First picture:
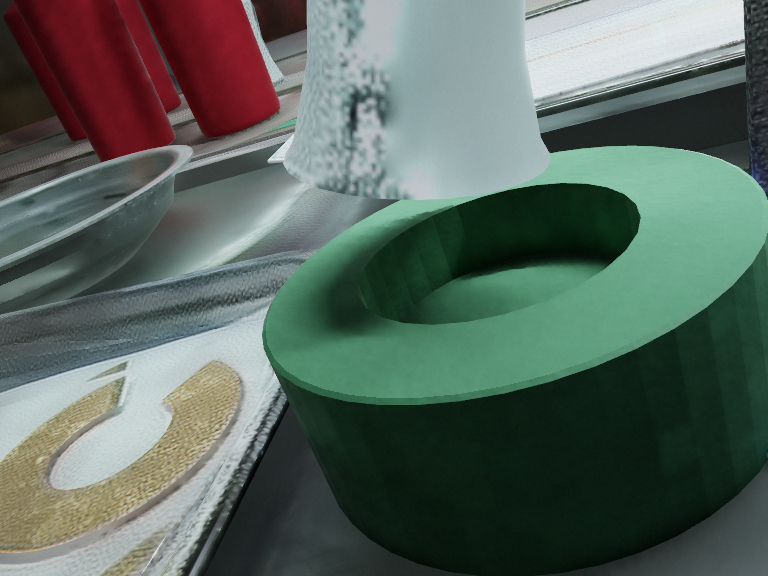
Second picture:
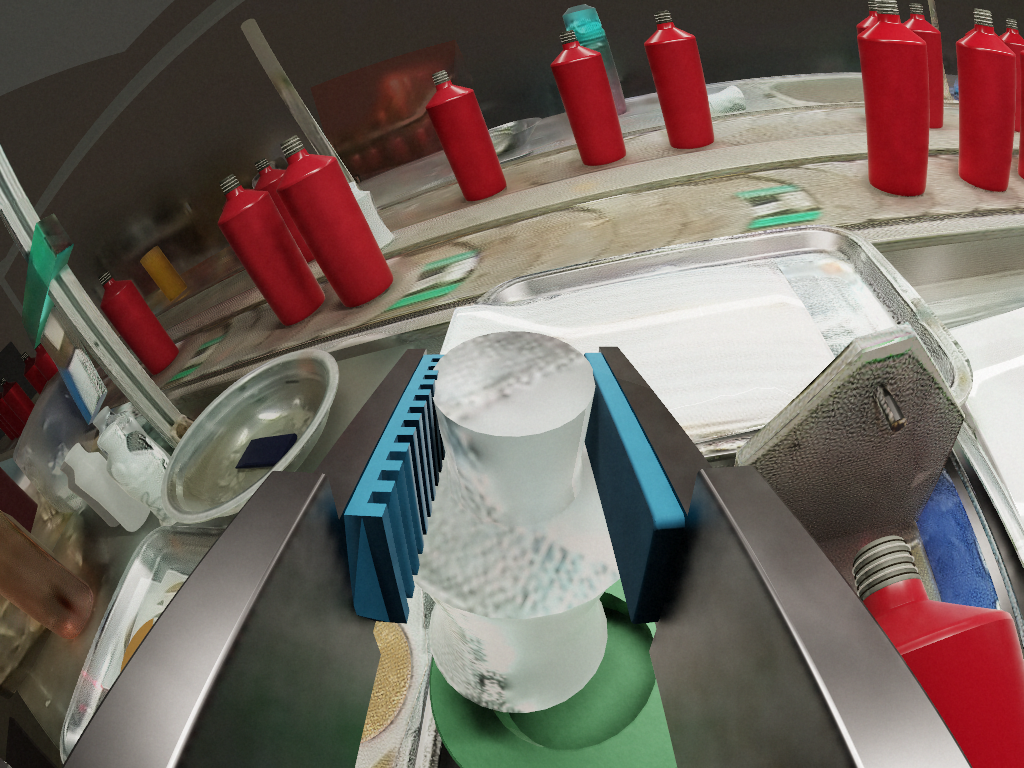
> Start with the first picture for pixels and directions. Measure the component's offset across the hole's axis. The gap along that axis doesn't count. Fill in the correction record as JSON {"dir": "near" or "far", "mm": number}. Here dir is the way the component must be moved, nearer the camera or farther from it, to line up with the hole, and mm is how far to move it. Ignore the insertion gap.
{"dir": "near", "mm": 10.9}

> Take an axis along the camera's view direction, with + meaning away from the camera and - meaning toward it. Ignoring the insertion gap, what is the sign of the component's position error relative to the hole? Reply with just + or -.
+

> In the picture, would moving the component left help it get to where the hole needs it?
No

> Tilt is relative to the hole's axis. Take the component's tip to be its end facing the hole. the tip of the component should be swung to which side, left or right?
right

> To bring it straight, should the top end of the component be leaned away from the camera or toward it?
Lean it 2 degrees away from the camera.
